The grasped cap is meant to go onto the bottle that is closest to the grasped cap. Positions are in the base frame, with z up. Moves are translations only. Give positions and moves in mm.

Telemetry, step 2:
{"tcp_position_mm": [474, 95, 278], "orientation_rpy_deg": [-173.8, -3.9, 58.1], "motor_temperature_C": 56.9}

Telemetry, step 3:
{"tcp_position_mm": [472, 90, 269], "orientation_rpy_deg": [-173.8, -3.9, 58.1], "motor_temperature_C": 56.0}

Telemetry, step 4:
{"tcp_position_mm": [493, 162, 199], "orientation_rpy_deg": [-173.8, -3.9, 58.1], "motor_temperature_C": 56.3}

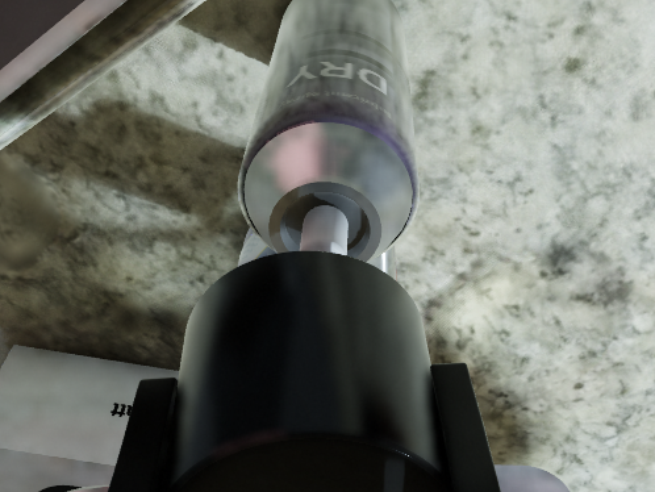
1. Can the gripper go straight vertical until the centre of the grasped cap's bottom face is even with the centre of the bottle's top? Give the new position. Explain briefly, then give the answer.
Now at [493, 162, 199]
Move by [0, 0, -31]
x: 493 + 0 = 493
y: 162 + 0 = 162
z: 199 - 31 = 168
So: [493, 162, 168]
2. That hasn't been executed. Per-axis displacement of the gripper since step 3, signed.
[21, 72, -70]
